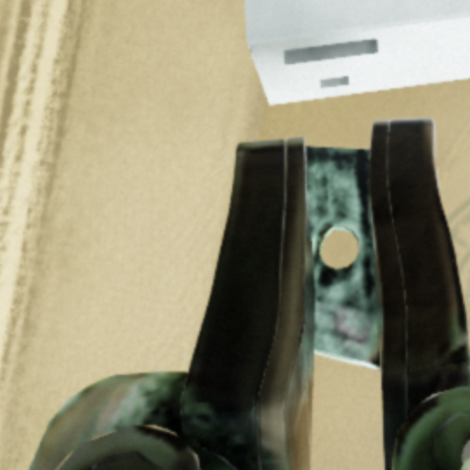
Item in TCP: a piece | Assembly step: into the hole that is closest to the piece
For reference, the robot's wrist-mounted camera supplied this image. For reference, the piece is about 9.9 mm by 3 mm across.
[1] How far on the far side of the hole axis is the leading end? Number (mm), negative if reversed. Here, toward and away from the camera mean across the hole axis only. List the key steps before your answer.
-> Leading end at (336, 144), hole at (330, 51)
Gap along the axis ≈ 11.8 mm
Pushed straight in, it lands at (327, 56)
Its miss has a component of 4.4 px away from the camera
Scale that way ≈ 2.39 px/mm
Offset = 4.4 / 2.39 = 1.8 mm
Answer: 1.8

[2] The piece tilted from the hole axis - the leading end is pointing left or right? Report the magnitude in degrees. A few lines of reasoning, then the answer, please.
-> Leading end at (336, 144)
20 mm back along its center line: (342, 318)
If it were straight, that would be at (353, 318)
The difference has a component of 10.5 px left
At about 8.56 px/mm, that's 10.5 / 8.56 = 1.2 mm
Its rear end leans asin(1.2 / 20) = 3° that way, so its leading end points right
Answer: right, 3°

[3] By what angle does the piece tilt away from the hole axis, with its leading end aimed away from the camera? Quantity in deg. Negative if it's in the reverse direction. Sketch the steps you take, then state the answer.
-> If it were straight, the piece would be seen about 77° from end-on
It's seen about 72° from end-on
Its rear end leans 77 - 72 = 5° towards the camera, so its leading end points away from the camera
Answer: 5

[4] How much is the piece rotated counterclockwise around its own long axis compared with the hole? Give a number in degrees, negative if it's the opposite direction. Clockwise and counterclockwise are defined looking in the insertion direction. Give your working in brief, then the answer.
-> Across its leading end, its midline runs from (298, 147) to (373, 141)
Matched to the hole, that would run from (298, 147) to (373, 142)
So it's rolled about 1° counterclockwise
Answer: 1

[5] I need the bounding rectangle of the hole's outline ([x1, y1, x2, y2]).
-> [281, 38, 378, 65]
